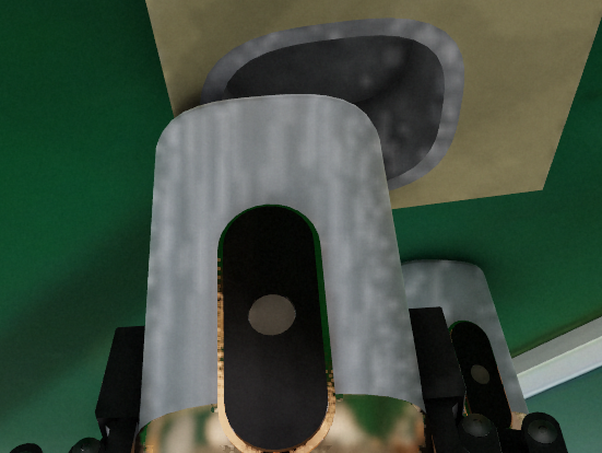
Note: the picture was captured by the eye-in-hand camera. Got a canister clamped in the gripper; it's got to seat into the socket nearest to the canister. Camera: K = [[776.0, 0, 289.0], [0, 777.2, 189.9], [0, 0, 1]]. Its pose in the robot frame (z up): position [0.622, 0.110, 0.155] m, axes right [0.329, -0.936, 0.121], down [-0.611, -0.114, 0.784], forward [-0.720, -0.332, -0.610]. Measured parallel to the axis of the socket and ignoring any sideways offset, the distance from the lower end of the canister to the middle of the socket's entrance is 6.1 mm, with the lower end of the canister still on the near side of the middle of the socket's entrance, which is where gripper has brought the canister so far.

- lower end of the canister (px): (270, 167)
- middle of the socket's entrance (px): (333, 123)
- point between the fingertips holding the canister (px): (282, 365)
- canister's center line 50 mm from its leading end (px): (281, 376)
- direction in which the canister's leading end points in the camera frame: [-0.06, -0.79, 0.61]
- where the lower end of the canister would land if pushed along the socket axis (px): (267, 147)
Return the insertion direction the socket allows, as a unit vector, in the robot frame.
[0.00, 0.00, -1.00]
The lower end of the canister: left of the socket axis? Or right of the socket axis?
left
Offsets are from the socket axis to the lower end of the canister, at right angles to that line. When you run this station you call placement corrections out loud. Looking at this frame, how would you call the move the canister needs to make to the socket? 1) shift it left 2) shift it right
2
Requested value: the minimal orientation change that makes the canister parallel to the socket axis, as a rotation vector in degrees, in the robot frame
[3, 2, 0]
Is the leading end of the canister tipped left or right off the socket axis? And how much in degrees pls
right, 4°
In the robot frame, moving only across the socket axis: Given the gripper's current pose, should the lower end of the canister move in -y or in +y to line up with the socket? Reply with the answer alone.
-y
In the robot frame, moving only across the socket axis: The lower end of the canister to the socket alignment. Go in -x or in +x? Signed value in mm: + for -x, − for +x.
-10.8
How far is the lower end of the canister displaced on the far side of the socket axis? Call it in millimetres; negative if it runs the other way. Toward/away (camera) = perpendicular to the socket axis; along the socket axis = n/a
4.2
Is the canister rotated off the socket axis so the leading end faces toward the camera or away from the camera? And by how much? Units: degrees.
0°
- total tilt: 4°
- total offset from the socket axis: 16.3 mm
